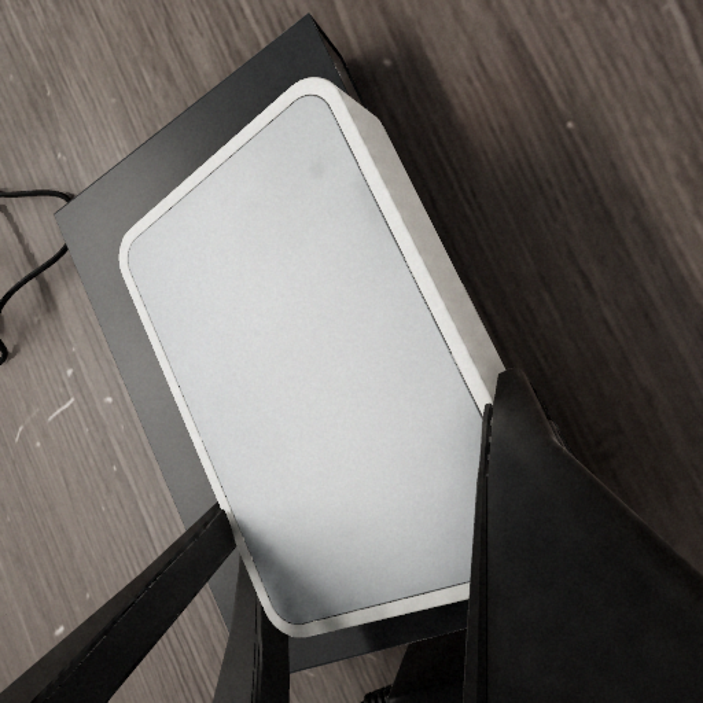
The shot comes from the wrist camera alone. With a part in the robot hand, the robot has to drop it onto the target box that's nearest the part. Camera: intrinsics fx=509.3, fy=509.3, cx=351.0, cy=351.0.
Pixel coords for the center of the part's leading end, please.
(345, 364)
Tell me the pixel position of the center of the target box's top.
(276, 372)
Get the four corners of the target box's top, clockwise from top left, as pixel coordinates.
(50, 211), (308, 8), (593, 599), (249, 687)
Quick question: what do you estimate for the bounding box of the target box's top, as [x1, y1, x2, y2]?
[50, 8, 593, 687]
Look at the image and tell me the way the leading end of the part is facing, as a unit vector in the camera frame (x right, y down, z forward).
[0.44, -0.10, 0.89]
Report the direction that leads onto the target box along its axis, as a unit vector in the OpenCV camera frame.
[0.34, -0.07, 0.94]
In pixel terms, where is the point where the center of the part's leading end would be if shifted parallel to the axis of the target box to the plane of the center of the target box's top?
(355, 362)
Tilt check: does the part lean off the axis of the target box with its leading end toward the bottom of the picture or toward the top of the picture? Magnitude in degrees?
0°
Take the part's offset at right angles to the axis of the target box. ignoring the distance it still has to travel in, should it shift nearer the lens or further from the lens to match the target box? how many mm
further from the lens, 22.9 mm
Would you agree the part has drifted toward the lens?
Yes
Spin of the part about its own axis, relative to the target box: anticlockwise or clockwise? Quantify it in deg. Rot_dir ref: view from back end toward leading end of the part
1° anticlockwise
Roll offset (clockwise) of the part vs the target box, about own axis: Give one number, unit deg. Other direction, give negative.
-1
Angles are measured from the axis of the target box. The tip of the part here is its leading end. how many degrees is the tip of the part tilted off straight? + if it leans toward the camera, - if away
+7°
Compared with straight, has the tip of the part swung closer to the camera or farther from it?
closer
